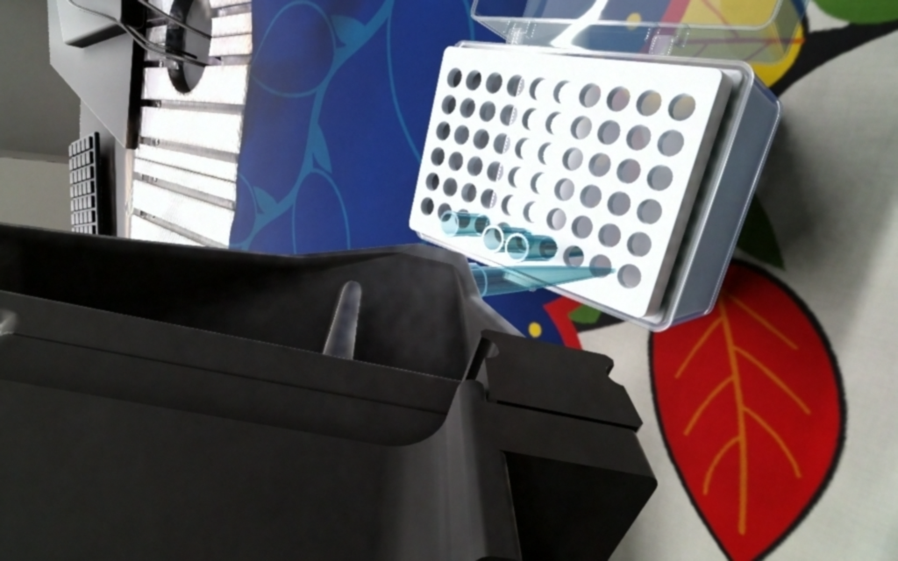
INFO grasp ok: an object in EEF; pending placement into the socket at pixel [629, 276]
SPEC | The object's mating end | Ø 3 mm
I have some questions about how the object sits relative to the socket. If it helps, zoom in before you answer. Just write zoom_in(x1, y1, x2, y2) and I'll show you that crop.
zoom_in(510, 180, 670, 340)
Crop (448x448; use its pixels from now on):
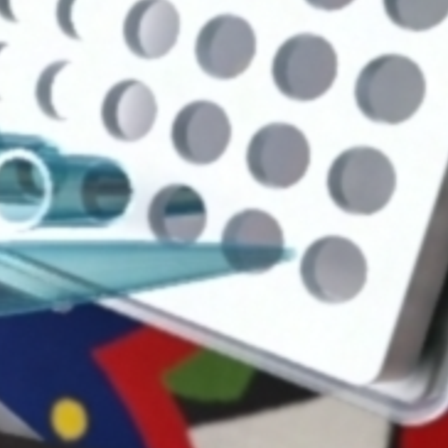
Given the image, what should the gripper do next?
Swing the object's tail end 12° to the near side, pivoting on its leading end. Move the object 2 mm toward the bottom of the picture and 3 mm to the far side. Then guide it straight in.
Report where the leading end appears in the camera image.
(291, 253)
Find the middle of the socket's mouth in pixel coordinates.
(333, 270)
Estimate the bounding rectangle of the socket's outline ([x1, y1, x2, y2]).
[300, 235, 367, 304]
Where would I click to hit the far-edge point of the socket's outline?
(300, 271)
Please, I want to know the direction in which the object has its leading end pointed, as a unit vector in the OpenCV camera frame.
[0.81, -0.06, 0.58]
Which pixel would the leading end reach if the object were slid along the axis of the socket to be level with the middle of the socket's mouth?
(359, 250)
